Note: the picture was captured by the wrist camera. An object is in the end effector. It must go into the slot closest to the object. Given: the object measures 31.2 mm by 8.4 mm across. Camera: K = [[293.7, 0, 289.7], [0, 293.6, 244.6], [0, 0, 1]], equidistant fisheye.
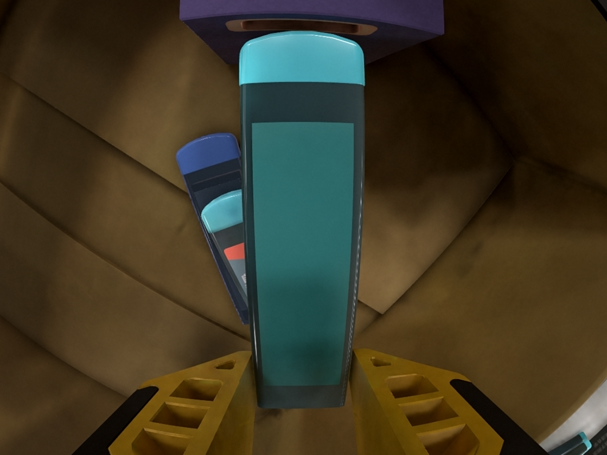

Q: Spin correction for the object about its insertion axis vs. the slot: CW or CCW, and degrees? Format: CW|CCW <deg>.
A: CW 4
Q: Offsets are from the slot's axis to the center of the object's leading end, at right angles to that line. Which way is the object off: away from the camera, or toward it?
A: toward
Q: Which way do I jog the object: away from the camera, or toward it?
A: away
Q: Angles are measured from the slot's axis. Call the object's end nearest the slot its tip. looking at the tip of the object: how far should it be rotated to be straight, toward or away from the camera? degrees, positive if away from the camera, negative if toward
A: -10°
